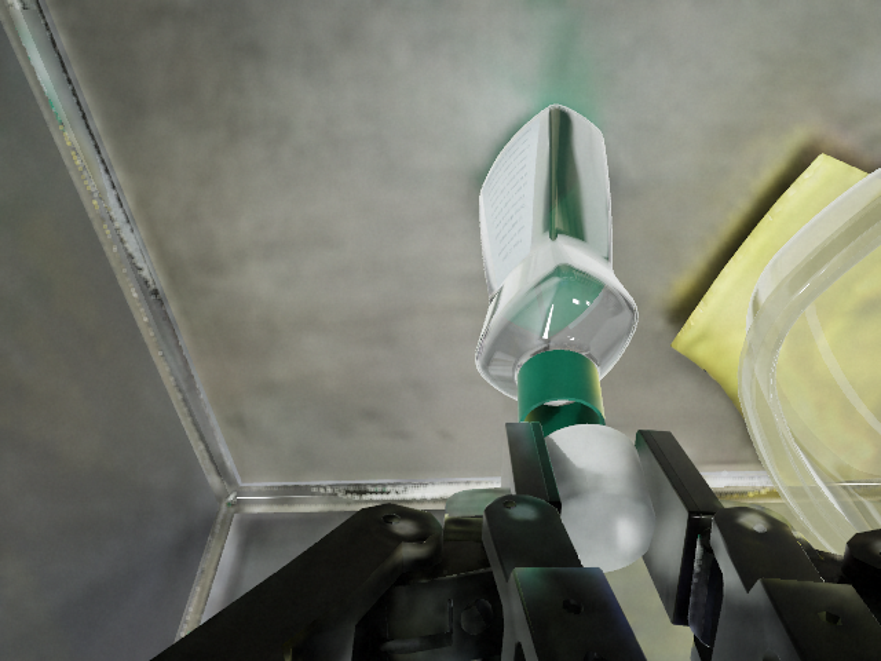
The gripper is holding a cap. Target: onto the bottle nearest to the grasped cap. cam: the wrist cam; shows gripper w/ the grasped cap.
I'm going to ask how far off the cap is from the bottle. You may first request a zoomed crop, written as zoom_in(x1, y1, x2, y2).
zoom_in(410, 270, 740, 600)
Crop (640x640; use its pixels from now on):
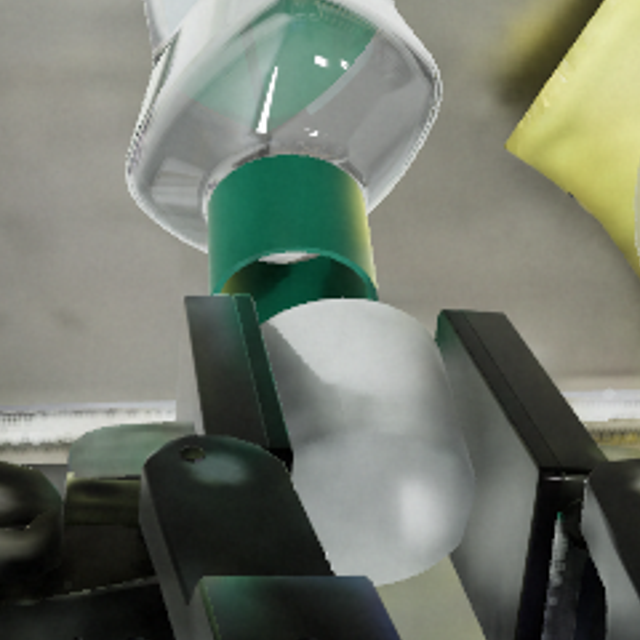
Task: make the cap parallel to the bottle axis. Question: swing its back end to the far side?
yes
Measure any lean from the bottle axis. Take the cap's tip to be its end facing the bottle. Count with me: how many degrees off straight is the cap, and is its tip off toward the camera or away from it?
5 degrees, away from the camera.
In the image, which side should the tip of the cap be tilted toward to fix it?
Right
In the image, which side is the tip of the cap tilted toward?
Left
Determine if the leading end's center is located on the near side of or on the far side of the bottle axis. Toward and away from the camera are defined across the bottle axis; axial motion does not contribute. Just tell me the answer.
near side
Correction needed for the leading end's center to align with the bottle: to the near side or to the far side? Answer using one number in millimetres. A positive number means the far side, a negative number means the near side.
9.9
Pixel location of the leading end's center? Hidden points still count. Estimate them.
x=334, y=378
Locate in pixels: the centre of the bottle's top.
x=293, y=306
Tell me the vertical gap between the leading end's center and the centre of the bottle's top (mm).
19.9 mm
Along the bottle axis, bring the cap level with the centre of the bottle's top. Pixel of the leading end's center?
x=320, y=245
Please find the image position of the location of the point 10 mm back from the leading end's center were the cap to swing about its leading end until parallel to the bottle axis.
x=342, y=455
